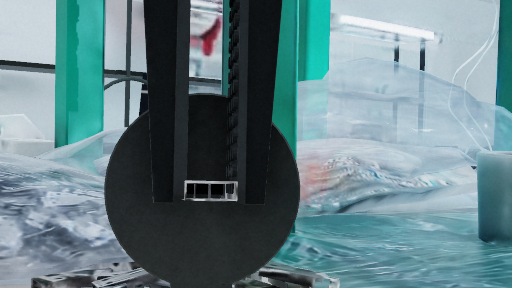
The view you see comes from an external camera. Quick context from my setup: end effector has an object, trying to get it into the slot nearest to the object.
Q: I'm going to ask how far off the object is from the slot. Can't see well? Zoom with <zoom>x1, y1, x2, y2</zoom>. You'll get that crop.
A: <zoom>140, 140, 240, 240</zoom>
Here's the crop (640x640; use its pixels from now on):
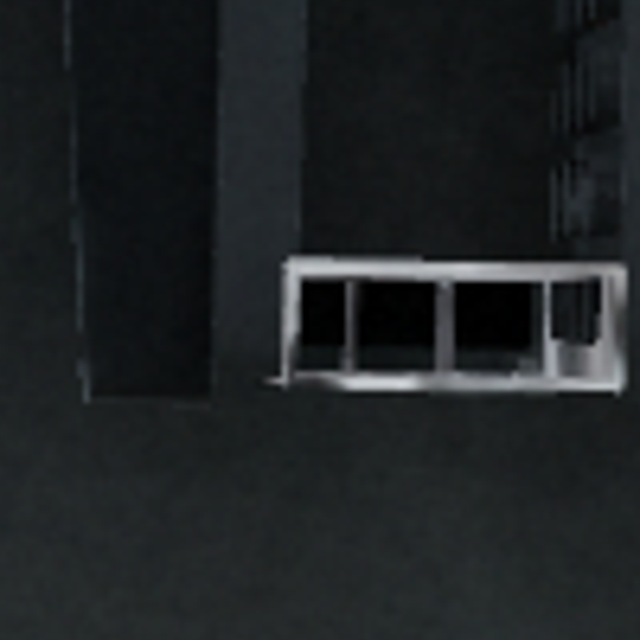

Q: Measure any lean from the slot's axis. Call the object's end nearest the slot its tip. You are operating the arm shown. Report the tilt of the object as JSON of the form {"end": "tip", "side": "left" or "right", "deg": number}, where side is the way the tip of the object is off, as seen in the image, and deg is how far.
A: {"end": "tip", "side": "left", "deg": 2.4}

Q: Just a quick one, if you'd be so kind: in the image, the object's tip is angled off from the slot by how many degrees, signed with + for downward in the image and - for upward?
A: +5.0°

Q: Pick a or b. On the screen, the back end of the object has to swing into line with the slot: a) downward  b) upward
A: a

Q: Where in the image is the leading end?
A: (396, 331)

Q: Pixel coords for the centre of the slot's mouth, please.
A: (407, 326)

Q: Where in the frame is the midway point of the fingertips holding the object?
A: (429, 317)

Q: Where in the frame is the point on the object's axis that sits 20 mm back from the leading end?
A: (427, 330)

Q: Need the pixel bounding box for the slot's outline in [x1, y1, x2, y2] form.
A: [254, 258, 559, 393]

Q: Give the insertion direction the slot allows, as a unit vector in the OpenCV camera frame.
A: [-0.10, -0.02, 1.00]

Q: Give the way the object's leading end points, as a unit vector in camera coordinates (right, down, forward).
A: [-0.14, 0.07, 0.99]

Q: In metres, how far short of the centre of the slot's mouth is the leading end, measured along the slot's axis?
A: Unclear when looking along the axis: about 0.000 to 0.014 m. A side view would help.

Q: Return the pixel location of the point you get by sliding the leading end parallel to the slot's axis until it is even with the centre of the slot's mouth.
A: (395, 326)

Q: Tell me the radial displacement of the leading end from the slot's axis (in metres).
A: 0.001
